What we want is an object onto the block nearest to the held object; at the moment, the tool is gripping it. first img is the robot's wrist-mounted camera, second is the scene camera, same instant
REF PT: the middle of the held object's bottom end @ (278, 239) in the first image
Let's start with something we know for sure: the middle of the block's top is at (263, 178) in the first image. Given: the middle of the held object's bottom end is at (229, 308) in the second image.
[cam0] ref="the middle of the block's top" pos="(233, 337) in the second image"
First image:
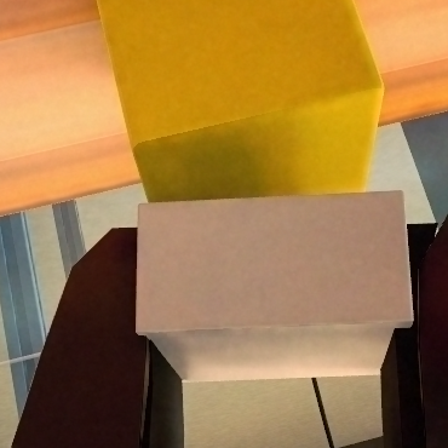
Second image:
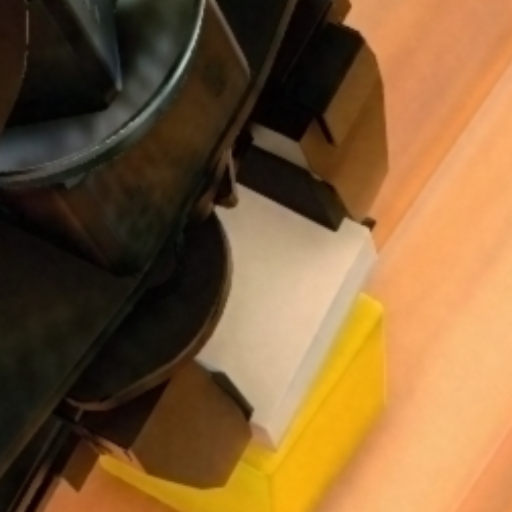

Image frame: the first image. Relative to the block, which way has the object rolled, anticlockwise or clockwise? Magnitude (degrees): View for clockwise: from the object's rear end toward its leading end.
anticlockwise, 4 deg
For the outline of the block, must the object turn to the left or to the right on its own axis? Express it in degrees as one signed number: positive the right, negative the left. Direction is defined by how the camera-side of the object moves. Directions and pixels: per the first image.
+4
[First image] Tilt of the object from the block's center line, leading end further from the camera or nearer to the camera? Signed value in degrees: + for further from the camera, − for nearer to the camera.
-3
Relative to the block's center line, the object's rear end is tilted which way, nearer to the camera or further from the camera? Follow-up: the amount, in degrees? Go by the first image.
further, 3 deg
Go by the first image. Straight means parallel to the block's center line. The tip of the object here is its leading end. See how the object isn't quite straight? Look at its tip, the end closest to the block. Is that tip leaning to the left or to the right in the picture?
Right
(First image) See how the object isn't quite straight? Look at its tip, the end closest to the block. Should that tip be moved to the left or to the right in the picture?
Left
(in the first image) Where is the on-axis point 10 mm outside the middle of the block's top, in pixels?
(284, 249)
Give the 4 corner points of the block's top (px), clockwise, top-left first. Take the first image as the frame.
(129, 147), (389, 87), (367, 201), (162, 251)
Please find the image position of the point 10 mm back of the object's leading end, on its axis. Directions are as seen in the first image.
(280, 319)
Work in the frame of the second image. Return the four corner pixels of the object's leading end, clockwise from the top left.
(182, 166), (378, 259), (277, 454), (79, 358)
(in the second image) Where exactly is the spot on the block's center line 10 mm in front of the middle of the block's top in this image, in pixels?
(229, 301)
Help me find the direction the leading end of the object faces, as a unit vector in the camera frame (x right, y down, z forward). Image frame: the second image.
[0.08, 0.23, 0.97]
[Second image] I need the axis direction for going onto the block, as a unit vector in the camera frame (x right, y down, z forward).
[0.03, 0.45, 0.89]
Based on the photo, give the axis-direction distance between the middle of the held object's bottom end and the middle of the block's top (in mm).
8.6 mm
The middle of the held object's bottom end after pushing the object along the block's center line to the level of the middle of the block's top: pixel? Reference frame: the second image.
(232, 339)
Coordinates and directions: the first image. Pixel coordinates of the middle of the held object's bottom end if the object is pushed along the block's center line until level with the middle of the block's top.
(260, 179)
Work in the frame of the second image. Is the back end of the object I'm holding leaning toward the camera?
Yes.
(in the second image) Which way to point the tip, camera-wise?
Toward the camera.
